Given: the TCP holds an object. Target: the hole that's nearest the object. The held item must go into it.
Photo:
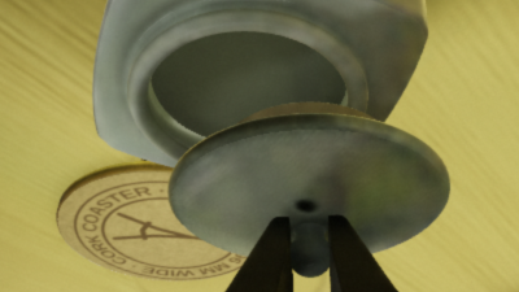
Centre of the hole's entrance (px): x=249, y=111
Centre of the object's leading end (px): x=307, y=153
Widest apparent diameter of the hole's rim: 206 px
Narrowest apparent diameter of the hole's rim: 137 px
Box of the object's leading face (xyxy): [220, 99, 393, 196]
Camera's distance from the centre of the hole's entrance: 12.2 cm
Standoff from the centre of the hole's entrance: 2.8 mm
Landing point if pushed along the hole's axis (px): x=306, y=143
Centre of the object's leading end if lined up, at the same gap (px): x=248, y=121
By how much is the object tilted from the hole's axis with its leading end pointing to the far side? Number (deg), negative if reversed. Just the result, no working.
-5.0
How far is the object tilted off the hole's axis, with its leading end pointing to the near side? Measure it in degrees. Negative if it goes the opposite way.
5.0
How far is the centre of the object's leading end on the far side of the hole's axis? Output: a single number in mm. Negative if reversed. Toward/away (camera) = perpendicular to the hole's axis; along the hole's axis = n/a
10.2
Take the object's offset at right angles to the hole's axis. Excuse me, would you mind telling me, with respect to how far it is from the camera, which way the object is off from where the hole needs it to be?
Too far from the camera
